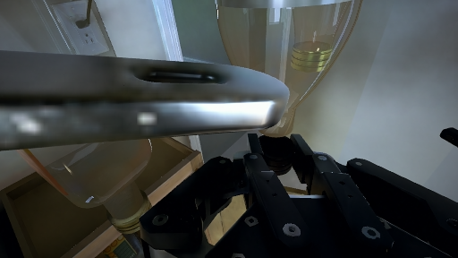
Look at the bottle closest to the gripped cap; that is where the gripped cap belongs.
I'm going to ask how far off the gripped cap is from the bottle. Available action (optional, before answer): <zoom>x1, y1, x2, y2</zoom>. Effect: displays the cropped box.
<zoom>220, 80, 320, 180</zoom>
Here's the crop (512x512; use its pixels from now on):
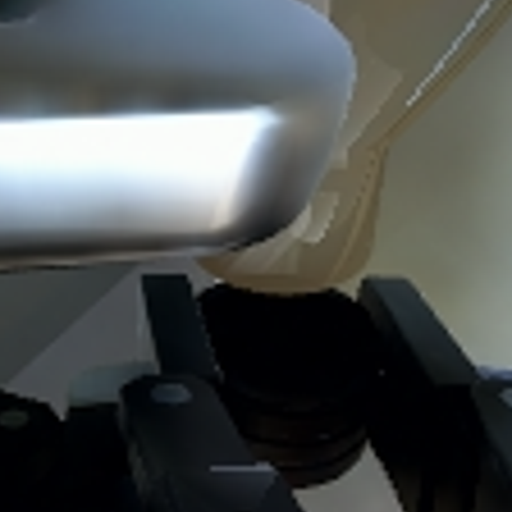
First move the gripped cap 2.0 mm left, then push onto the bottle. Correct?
Not yet. Swing the gripped cap's tail end 3° right and 2° to the far side, pivoting on its leading end. Then make that move, and slide it straight on.
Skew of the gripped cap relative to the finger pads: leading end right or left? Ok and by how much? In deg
0°
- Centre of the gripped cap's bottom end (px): (283, 333)
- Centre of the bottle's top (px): (277, 235)
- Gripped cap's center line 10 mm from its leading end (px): (275, 383)
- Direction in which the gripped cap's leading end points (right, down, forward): [0.00, -0.81, -0.59]
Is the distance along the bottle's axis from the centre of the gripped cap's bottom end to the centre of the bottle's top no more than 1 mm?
No
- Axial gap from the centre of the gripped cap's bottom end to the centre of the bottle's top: 17.9 mm
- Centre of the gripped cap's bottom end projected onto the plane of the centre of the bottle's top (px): (292, 235)
